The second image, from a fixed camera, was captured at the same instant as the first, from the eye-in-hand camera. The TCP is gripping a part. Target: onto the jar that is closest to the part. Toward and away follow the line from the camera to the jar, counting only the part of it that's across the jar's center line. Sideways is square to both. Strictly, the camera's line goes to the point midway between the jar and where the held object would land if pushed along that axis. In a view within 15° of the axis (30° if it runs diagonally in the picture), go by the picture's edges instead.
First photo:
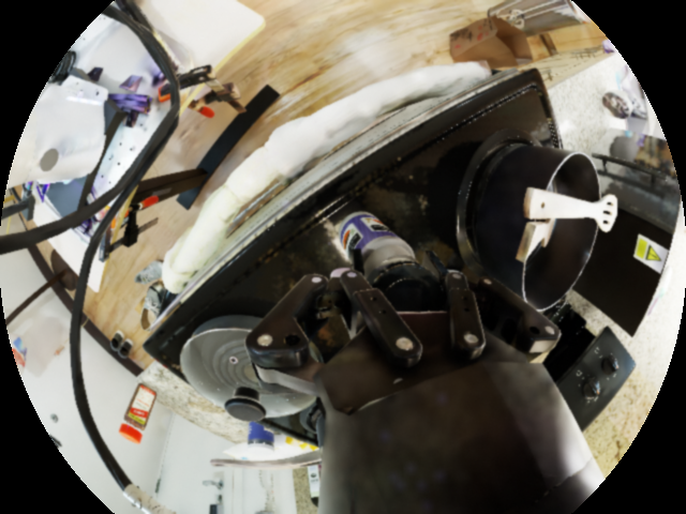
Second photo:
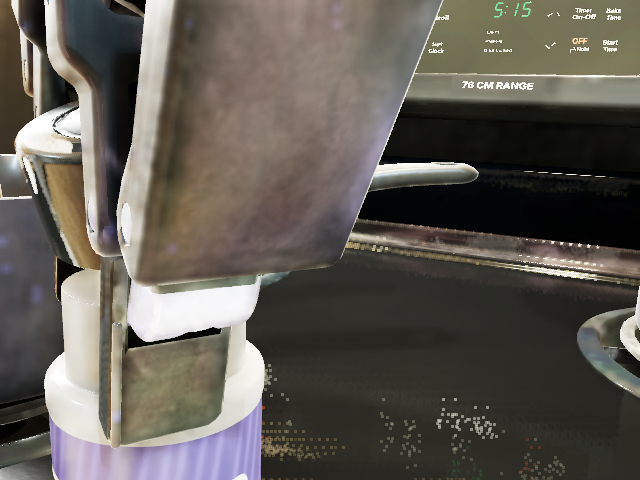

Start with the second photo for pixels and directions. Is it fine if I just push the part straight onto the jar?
No. Swing the part's tail end 11° right and 14° away from the camera, pivoting on its leading end. Shift the part 1.4 mm left and 4.9 mm away from the camera. Then guide it straight on.
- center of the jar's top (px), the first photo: (397, 280)
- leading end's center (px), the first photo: (398, 293)
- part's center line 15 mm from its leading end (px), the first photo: (404, 301)
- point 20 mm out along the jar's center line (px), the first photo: (408, 296)
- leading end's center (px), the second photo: (162, 213)
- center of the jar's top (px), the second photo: (157, 279)
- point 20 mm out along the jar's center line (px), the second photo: (154, 188)
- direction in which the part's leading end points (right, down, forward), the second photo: [0.10, 0.87, 0.49]
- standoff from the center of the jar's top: 15.5 mm
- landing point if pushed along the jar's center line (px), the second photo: (164, 285)
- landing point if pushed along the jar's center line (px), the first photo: (390, 281)
